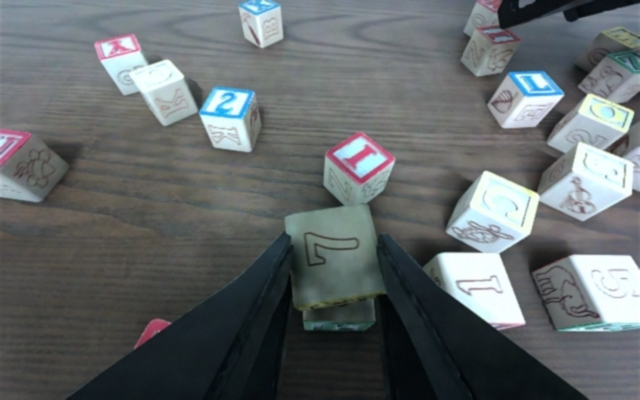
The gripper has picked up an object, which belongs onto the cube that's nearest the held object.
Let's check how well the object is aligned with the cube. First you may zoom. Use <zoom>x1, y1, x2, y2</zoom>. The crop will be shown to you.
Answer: <zoom>260, 180, 420, 340</zoom>
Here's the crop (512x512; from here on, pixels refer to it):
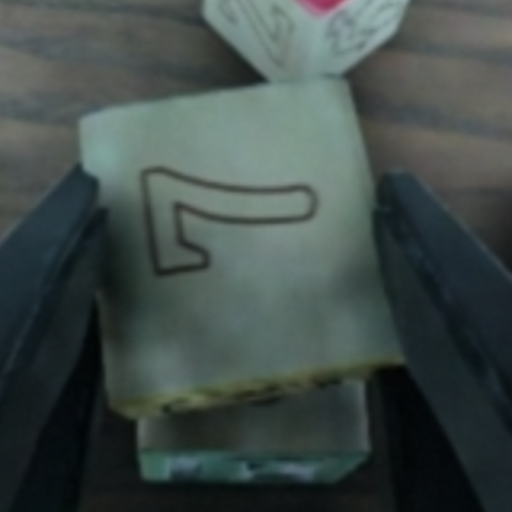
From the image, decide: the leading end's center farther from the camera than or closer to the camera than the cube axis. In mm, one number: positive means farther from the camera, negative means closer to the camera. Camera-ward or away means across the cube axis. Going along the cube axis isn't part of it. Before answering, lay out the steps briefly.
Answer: Leading end at x=229, y=280, cube at x=252, y=332
Gap along the axis ≈ 4.1 mm
Pushed straight on, it lands at x=227, y=289
Its miss has a component of 33.7 px farther from the camera
Scale that way ≈ 7.28 px/mm
Offset = 33.7 / 7.28 = 4.6 mm
So: 4.6
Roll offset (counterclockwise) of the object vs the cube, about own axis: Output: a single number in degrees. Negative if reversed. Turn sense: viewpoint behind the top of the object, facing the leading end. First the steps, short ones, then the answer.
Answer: Across its leading end, its midline runs from x=119, y=297 to x=338, y=262
Matched to the cube, that would run from x=118, y=279 to x=340, y=281
So it's rolled about 9° counterclockwise
So: 9
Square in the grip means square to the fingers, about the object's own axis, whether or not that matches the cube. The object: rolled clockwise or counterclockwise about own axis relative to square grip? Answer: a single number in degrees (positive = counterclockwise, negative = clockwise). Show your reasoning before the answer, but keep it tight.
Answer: Across its leading end, its midline runs from x=119, y=297 to x=338, y=262
Square in the fingers, that would run from x=119, y=276 to x=340, y=284
So it's rolled about 11° counterclockwise
So: 11
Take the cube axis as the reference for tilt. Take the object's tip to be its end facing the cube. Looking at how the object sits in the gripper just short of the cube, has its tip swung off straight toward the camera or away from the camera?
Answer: Its tip has swung 8° away from the camera.
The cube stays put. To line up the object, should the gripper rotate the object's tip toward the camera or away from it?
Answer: Rotate the tip 8° toward the camera.
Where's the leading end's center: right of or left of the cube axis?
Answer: left
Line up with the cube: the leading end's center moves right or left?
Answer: right
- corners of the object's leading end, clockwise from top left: x=106, y=188, x=314, y=156, x=364, y=381, x=133, y=420
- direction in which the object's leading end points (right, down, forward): [0.01, 0.41, 0.91]
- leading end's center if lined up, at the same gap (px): x=255, y=323
